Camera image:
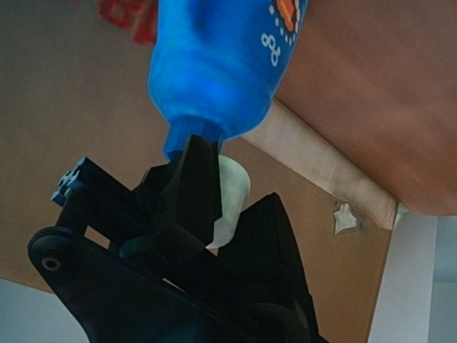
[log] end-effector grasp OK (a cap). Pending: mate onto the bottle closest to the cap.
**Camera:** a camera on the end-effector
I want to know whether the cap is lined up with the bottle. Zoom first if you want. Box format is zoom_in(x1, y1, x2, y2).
zoom_in(80, 90, 290, 300)
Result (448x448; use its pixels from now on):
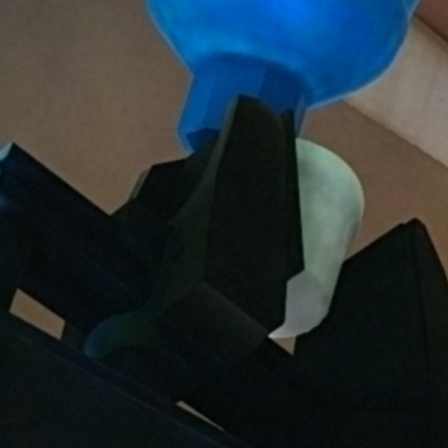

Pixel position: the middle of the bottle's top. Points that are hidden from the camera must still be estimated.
(234, 151)

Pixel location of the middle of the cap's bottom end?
(288, 190)

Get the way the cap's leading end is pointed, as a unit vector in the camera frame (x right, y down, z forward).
[0.15, -0.69, 0.71]

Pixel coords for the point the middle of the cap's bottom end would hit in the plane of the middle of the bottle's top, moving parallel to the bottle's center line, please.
(297, 160)

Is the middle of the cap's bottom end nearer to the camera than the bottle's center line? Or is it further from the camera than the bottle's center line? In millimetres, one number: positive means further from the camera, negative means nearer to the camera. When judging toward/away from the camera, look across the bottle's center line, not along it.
-3.8

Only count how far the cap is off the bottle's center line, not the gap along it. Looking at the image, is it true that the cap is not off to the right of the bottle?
No

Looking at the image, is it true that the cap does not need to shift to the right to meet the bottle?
Yes

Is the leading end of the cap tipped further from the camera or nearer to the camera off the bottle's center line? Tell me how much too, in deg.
Further, 24°
